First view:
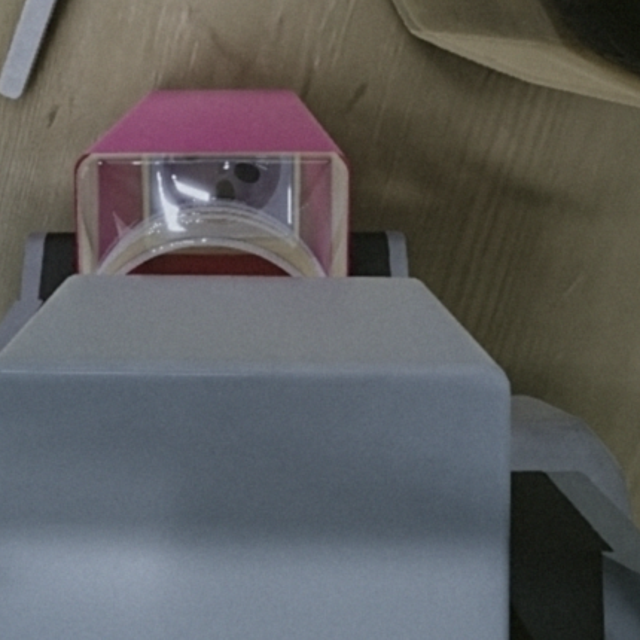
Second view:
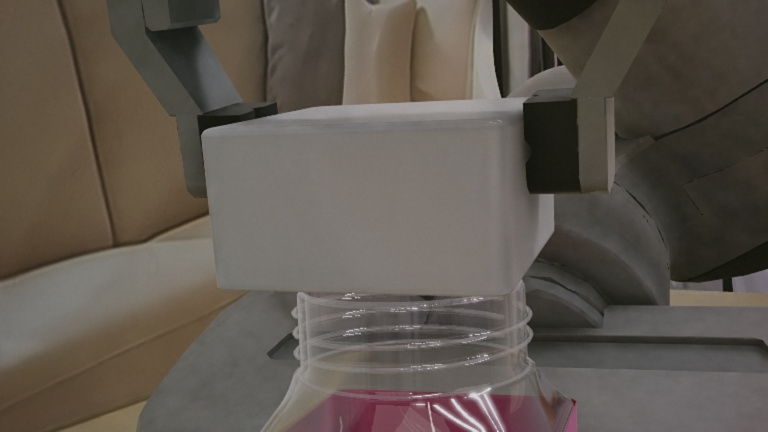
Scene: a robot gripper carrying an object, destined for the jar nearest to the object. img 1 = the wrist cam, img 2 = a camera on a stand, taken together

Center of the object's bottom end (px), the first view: (242,458)
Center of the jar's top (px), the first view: (207,373)
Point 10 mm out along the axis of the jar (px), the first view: (204,415)
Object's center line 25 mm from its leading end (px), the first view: (243,600)
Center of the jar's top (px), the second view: (410,283)
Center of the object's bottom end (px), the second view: (399,257)
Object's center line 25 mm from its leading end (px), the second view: (392,134)
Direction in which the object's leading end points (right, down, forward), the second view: [0.06, 0.98, 0.18]
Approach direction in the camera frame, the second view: [0.05, 1.00, 0.08]
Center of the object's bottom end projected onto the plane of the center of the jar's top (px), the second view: (400,274)
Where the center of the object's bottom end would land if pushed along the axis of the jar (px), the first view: (242,442)
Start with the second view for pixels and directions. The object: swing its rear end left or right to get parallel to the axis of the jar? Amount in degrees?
Right, 1°
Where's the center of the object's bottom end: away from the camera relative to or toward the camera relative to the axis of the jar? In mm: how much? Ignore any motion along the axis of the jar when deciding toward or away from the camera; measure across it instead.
Away, 12.6 mm
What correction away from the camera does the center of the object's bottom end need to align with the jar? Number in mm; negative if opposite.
-12.6
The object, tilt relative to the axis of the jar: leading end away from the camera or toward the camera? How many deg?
Away, 6°
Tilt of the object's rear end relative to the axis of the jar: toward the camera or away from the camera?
Toward
